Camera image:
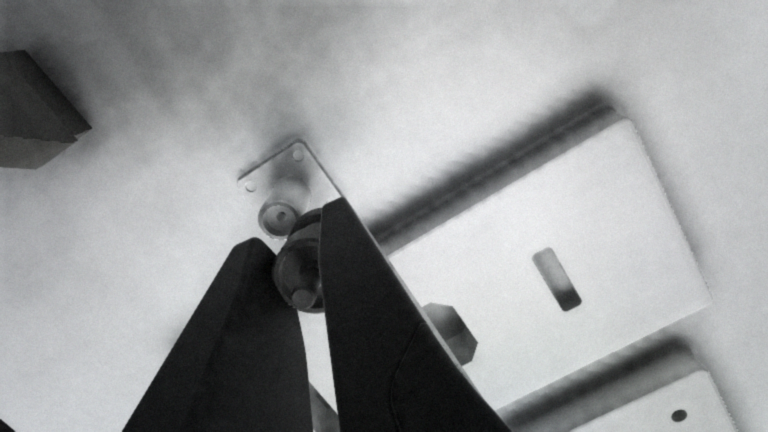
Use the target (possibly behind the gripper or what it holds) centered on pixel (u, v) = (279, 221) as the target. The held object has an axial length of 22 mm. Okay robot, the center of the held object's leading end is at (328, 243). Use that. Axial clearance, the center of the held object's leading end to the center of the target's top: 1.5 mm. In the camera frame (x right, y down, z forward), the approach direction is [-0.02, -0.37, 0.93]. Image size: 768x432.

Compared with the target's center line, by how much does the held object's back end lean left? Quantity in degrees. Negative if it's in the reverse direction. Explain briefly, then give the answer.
Leading end at (328, 243)
20 mm back along its center line: (305, 291)
If it were straight, that would be at (316, 298)
The difference has a component of 12.7 px left
At about 6.62 px/mm, that's 12.7 / 6.62 = 1.9 mm
Its back end leans asin(1.9 / 20) = 5° that way, so its leading end points right
Answer: 5
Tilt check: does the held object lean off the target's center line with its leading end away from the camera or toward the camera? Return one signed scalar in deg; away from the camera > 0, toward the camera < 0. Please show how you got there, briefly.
If it were straight, the held object would be seen about 25° from end-on
It's seen about 24° from end-on
Its back end leans 25 - 24 = 1° toward the camera, so its leading end points away from the camera
Answer: 1
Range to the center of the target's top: 9.8 cm
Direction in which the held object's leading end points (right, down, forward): [0.07, -0.31, 0.95]
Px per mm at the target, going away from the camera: 4.9
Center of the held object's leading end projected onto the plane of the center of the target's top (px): (328, 240)
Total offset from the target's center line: 9.9 mm
